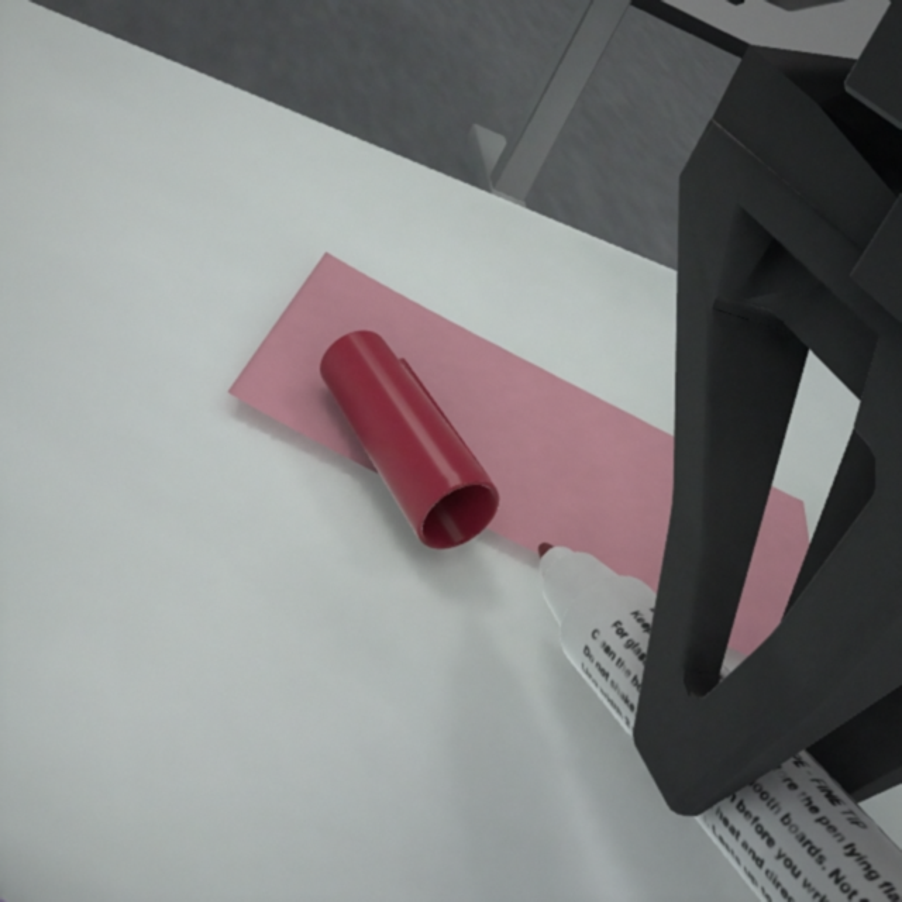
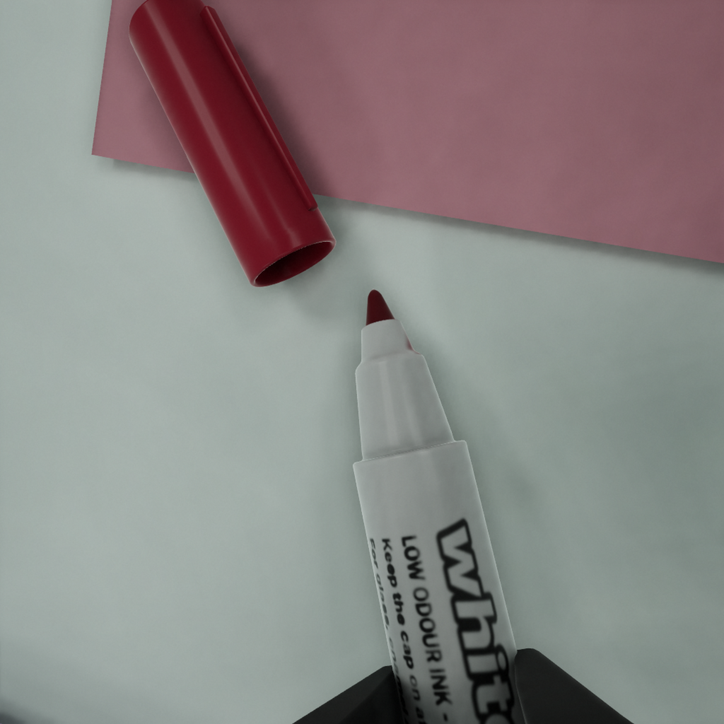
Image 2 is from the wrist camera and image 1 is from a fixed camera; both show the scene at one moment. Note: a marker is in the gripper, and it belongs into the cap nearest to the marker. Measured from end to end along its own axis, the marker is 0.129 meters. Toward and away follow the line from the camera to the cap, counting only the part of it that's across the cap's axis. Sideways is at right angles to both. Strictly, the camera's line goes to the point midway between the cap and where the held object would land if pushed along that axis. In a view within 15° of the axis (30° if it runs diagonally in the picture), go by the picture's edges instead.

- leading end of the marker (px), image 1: (540, 544)
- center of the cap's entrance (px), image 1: (459, 516)
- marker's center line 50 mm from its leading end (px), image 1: (689, 714)
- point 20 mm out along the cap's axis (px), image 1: (517, 600)
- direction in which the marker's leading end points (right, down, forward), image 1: [-0.36, -0.41, 0.84]
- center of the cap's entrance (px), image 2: (294, 264)
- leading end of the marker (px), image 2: (372, 288)
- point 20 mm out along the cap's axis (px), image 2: (351, 373)
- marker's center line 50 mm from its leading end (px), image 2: (449, 639)
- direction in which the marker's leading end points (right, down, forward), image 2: [-0.20, -0.96, 0.20]
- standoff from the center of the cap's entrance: 9.9 mm
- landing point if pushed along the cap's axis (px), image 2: (342, 230)
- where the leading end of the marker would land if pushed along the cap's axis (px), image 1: (511, 505)
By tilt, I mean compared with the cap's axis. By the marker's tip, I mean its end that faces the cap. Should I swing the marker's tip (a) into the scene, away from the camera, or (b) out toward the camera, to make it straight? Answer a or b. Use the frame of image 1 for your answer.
b
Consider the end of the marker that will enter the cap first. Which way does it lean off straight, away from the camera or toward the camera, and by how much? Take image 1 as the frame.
Away from the camera, 19°
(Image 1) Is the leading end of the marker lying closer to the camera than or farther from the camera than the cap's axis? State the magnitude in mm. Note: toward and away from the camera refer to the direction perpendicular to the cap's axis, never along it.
farther, 6.0 mm
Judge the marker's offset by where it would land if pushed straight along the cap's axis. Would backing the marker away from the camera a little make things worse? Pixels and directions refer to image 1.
Yes
